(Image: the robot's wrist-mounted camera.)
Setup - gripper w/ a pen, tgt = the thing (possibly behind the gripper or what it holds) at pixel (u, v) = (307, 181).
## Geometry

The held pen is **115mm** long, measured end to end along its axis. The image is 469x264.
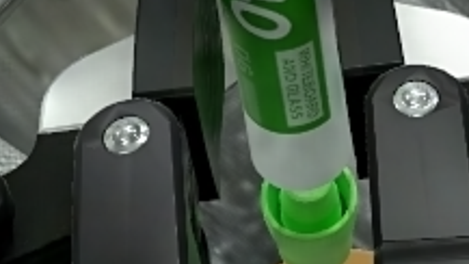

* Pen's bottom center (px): [302, 147]
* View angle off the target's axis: 26°
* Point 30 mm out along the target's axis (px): [297, 102]
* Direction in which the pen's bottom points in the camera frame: [0.05, 0.68, 0.73]
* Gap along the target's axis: 15.1 mm
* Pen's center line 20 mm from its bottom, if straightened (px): [294, 91]
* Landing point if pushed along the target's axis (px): [306, 184]
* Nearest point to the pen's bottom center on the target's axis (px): [302, 143]
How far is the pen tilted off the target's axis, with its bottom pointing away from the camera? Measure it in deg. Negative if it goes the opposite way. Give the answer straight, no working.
-4
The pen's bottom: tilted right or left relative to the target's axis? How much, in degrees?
1° right
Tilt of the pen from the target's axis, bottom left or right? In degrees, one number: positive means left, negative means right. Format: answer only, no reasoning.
-1
